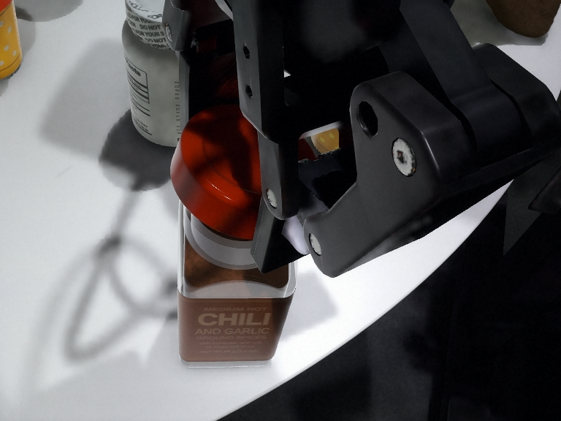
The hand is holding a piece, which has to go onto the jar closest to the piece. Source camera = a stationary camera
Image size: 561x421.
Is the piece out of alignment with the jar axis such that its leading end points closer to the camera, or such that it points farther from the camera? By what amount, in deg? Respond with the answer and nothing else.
9° closer
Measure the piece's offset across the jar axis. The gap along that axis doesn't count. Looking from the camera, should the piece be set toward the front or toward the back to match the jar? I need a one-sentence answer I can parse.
It should be set toward the back.
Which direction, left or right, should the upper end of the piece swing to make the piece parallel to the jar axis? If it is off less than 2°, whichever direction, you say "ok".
Left
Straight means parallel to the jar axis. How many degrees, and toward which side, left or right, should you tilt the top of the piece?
13 degrees, left
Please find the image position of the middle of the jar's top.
[241, 197]
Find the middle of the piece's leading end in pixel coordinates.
[239, 183]
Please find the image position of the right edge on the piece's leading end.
[305, 202]
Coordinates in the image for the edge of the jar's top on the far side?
[247, 151]
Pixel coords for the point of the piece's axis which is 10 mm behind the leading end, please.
[250, 161]
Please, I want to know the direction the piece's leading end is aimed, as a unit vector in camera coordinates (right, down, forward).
[-0.35, 0.61, 0.71]
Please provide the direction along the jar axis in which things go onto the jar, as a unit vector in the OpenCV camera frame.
[-0.12, 0.54, 0.83]
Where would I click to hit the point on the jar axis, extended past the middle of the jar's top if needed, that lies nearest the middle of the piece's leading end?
[244, 178]
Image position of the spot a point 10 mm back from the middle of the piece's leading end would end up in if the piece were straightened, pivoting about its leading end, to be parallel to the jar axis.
[242, 163]
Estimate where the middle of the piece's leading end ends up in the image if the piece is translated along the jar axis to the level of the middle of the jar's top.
[237, 201]
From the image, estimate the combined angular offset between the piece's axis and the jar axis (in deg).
16
